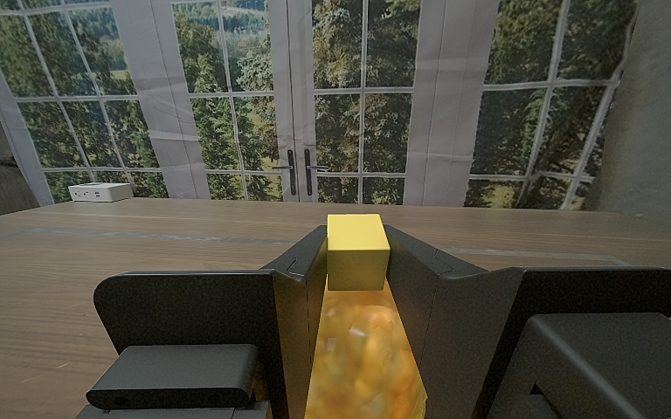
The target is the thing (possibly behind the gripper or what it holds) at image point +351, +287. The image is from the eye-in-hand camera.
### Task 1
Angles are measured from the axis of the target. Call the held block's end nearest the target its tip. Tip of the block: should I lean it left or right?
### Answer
Right.

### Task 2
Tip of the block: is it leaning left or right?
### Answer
Left.

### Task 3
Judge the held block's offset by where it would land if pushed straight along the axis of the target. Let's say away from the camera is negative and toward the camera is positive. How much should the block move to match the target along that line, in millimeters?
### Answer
+5.8 mm

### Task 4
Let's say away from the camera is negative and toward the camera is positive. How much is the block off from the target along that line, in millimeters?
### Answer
-5.8 mm

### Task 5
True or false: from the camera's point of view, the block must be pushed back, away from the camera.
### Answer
False

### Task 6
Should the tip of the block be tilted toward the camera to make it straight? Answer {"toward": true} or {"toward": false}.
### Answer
{"toward": true}

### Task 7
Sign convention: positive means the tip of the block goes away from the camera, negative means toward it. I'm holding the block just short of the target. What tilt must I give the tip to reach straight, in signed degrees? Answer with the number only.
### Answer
-15.4

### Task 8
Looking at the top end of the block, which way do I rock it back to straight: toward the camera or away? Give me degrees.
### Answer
Away from the camera, 15.4°
